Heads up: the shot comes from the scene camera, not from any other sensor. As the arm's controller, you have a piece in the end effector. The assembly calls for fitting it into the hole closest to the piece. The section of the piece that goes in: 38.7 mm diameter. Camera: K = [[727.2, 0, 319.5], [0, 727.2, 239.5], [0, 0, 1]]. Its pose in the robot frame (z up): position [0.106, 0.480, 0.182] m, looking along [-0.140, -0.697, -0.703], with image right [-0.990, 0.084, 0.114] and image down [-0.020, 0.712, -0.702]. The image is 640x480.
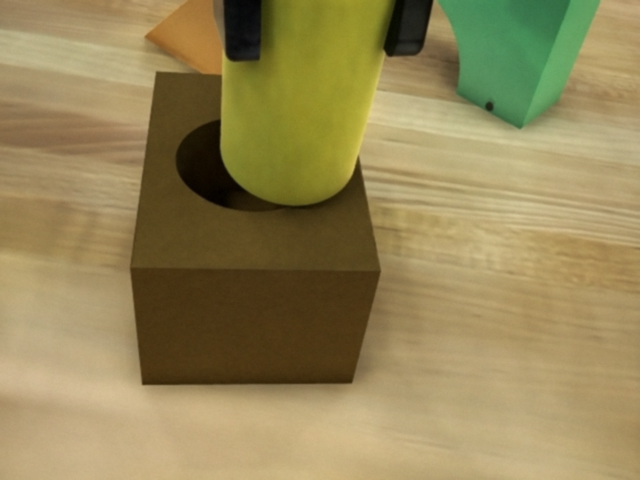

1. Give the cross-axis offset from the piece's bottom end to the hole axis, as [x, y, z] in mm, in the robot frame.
[10.6, -1.3, 0.0]
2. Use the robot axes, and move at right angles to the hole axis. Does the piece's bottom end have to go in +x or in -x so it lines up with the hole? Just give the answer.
+x
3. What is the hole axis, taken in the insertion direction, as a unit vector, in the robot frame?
[0.00, 0.00, -1.00]
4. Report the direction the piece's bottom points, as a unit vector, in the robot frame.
[0.02, -0.19, -0.98]
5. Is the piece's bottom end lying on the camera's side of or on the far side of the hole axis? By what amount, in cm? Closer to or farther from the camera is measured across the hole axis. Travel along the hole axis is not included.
Camera's side, 0.04 cm
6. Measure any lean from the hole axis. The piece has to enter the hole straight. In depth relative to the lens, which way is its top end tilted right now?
Toward the lens
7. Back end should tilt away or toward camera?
away
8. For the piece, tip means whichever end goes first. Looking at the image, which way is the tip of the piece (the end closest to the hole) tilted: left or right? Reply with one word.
left
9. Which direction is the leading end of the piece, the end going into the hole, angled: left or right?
left
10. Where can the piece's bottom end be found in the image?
x=289, y=150
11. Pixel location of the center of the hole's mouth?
x=250, y=160
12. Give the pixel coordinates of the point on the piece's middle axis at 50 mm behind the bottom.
x=313, y=2
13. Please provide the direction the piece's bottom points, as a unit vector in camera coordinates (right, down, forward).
[-0.14, 0.55, 0.82]
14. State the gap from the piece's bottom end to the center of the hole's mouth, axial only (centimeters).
0.53 cm
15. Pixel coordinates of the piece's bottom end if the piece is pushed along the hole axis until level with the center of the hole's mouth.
x=287, y=165
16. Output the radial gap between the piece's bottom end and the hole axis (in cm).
1.07 cm
